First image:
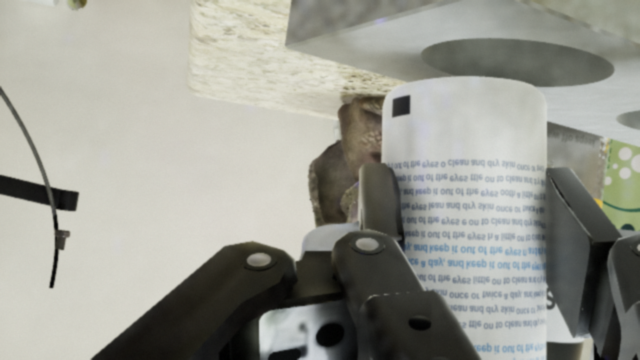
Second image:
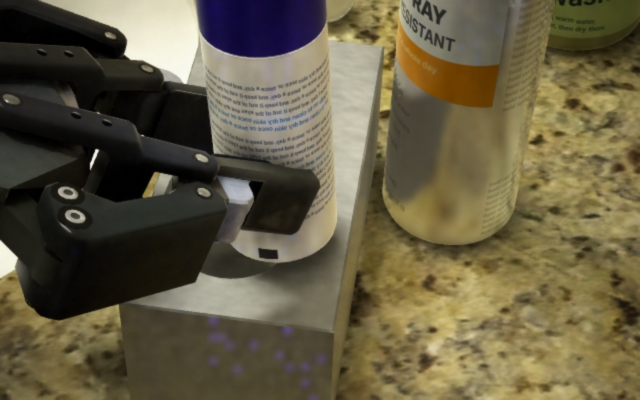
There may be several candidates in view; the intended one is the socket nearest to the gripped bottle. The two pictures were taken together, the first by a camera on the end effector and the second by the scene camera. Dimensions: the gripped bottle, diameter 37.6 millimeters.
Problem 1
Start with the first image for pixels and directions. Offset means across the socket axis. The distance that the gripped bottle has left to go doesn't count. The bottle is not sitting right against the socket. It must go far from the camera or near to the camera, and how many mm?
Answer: Near to the camera, by 12.3 mm.
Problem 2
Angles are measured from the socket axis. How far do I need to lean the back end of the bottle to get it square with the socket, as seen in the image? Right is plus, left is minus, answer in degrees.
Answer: -7°
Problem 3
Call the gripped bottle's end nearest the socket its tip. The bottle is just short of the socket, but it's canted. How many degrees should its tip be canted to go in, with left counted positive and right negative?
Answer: -7°
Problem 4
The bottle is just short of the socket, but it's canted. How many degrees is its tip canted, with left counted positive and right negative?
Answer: +7°
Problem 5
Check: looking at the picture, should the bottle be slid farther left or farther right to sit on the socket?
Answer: Farther right
